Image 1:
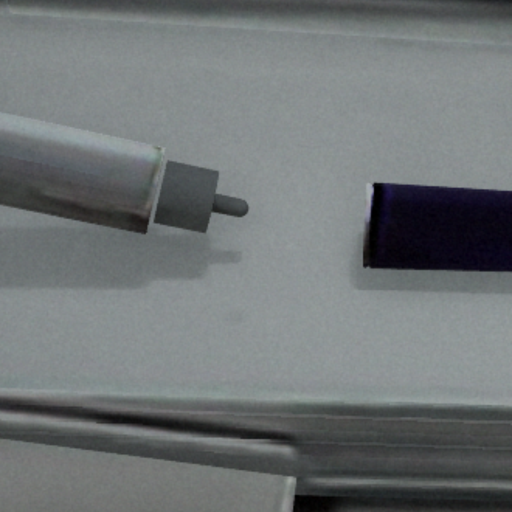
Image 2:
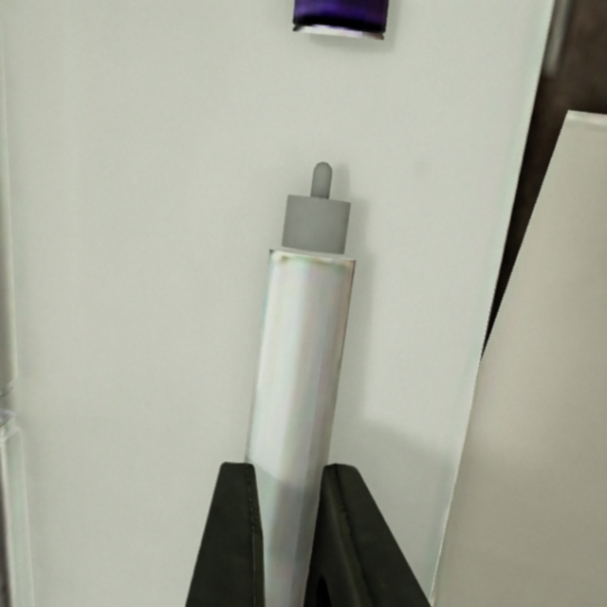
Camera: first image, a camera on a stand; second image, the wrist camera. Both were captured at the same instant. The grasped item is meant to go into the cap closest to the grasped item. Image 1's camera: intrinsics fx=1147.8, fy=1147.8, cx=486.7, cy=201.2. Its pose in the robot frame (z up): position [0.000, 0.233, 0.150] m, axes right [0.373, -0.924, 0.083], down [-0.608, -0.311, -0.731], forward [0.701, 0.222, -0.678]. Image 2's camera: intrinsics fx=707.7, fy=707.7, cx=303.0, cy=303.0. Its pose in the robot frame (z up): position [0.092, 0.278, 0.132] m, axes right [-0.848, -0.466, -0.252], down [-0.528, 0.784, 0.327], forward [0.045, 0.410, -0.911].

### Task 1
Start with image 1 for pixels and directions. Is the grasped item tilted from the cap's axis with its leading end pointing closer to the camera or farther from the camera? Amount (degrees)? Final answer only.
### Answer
11.4° farther

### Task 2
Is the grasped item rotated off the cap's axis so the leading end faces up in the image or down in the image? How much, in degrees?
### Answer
9.3° down

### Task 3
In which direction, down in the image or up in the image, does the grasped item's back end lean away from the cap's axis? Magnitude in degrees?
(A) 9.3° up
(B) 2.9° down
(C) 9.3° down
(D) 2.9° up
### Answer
A

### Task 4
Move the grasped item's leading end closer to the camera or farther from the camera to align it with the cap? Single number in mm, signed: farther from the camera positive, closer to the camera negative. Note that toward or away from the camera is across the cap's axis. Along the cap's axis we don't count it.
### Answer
2.0
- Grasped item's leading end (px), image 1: (248, 209)
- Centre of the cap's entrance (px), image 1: (365, 224)
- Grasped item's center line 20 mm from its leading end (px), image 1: (109, 180)
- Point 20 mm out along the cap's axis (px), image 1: (230, 218)
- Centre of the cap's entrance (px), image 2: (338, 35)
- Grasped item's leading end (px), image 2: (324, 161)
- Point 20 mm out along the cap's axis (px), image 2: (323, 178)
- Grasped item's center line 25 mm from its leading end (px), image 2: (302, 331)
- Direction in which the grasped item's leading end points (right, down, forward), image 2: [0.13, -0.99, -0.11]
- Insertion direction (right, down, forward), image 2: [0.09, -0.93, -0.36]
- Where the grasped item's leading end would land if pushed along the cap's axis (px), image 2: (337, 35)
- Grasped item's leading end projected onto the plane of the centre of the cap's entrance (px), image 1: (365, 215)
